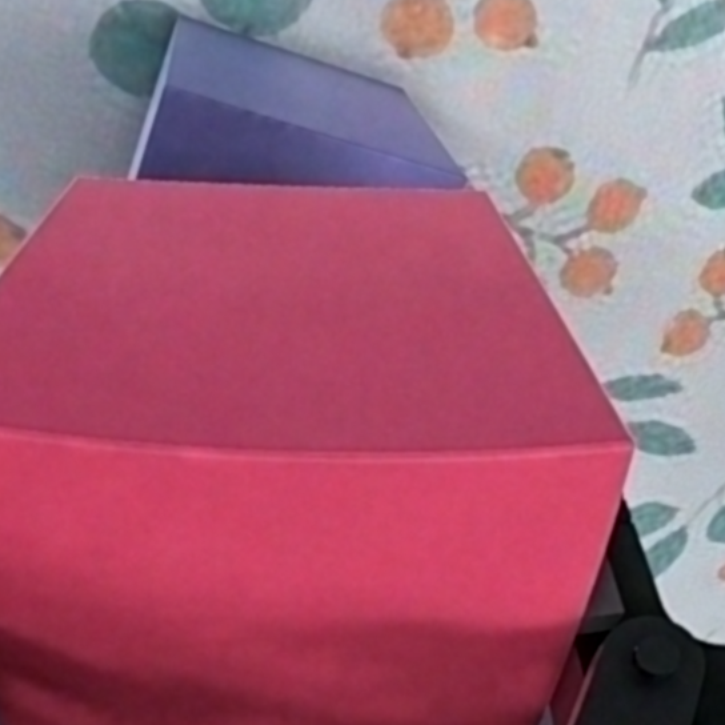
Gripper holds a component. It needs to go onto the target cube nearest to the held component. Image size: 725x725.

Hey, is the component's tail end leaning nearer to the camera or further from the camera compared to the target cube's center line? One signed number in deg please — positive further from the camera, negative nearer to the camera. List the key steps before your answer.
Leading end at (276, 364)
50 mm back along its center line: (265, 561)
If it were straight, that would be at (303, 576)
The difference has a component of 17.3 px nearer to the camera
At about 4.54 px/mm, that's 17.3 / 4.54 = 3.8 mm
Its tail end leans asin(3.8 / 50) = 4° that way, so its leading end points further from the camera
Answer: -4
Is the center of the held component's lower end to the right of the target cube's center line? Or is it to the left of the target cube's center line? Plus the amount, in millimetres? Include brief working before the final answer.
Leading end at (276, 364), target cube at (270, 272)
Gap along the axis ≈ 41.2 mm
Pushed straight on, it lands at (264, 257)
Its miss has a component of 4.4 px to the left
Scale that way ≈ 4.4 px/mm
Offset = 4.4 / 4.4 = 1.0 mm
Answer: left, 1.0 mm
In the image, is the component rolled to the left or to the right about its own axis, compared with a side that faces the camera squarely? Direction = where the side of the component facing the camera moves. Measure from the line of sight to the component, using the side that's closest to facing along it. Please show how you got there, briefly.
Across its leading end, its midline runs from (88, 352) to (466, 365)
Square to the camera, that would run from (88, 347) to (465, 370)
So it's rolled about 2° to the left
Answer: left
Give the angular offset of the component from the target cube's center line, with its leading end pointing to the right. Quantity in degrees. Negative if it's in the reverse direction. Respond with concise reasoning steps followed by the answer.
Leading end at (276, 364)
50 mm back along its center line: (265, 561)
If it were straight, that would be at (303, 576)
The difference has a component of 35.7 px to the left
At about 7.64 px/mm, that's 35.7 / 7.64 = 4.7 mm
Its tail end leans asin(4.7 / 50) = 5° that way, so its leading end points to the right
Answer: 5
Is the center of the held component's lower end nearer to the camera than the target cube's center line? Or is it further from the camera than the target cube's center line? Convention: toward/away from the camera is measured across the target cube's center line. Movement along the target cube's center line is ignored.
nearer
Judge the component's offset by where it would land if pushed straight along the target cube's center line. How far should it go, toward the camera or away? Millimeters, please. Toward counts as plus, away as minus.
-4.1 mm
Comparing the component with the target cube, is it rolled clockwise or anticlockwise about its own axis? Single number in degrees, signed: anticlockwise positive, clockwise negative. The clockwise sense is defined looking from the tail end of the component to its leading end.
18
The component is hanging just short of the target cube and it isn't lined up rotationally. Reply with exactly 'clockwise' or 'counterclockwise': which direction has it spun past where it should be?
counterclockwise
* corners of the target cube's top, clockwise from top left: (164, 82), (471, 177), (357, 418), (83, 352)
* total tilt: 7 deg
